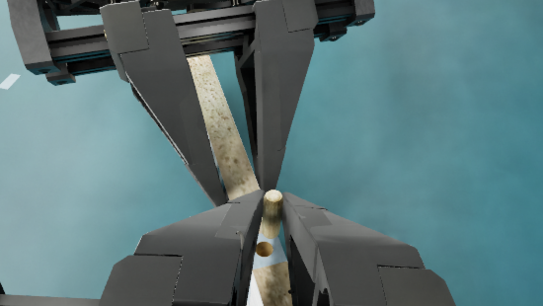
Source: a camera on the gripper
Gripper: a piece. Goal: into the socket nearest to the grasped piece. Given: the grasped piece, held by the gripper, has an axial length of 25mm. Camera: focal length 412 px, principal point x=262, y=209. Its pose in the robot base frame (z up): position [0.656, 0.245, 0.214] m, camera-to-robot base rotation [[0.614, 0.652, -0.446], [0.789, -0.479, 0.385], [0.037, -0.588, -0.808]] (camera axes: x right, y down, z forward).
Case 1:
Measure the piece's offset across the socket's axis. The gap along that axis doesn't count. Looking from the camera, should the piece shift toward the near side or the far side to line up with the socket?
Near side
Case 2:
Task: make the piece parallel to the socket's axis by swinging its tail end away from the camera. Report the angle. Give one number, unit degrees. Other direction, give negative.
-4
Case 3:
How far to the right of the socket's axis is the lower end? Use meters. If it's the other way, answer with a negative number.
0.0021
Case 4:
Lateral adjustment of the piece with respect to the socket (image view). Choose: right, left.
Left
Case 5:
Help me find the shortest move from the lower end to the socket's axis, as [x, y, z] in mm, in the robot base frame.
[2.4, -5.0, 0.0]
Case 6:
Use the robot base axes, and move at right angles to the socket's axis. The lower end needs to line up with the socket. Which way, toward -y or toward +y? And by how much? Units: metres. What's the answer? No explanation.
0.0050 m -y
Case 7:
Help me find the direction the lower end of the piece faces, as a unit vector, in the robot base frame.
[0.05, -0.05, -1.00]
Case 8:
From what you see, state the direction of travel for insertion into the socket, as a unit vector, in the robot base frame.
[0.00, 0.00, -1.00]
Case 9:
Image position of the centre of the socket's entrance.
x=264, y=249
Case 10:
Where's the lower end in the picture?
x=270, y=233
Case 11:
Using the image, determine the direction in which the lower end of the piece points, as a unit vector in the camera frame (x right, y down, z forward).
[-0.04, 0.64, 0.77]
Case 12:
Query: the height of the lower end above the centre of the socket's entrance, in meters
0.0056
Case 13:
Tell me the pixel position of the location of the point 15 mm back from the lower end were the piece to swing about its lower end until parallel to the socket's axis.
x=272, y=213
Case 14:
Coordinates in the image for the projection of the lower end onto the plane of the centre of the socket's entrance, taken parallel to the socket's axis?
x=269, y=239
